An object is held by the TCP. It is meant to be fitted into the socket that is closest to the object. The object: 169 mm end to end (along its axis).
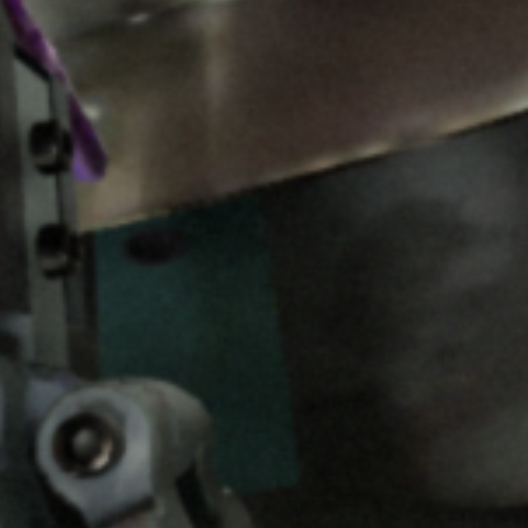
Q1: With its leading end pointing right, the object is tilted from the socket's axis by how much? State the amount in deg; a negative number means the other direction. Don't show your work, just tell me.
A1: +7

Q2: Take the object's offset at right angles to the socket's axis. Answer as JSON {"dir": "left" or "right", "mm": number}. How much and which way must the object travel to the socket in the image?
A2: {"dir": "right", "mm": 6}

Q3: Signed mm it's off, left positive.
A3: 6 mm

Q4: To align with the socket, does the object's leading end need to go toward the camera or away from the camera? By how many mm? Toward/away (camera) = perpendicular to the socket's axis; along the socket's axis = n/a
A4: 1 mm toward

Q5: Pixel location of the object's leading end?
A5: (93, 177)

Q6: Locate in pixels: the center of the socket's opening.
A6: (155, 246)

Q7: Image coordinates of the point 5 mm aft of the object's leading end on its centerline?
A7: (84, 163)

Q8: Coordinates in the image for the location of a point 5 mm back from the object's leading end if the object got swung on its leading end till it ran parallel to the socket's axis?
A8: (86, 159)

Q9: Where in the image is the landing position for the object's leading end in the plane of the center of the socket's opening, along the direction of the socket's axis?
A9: (120, 253)
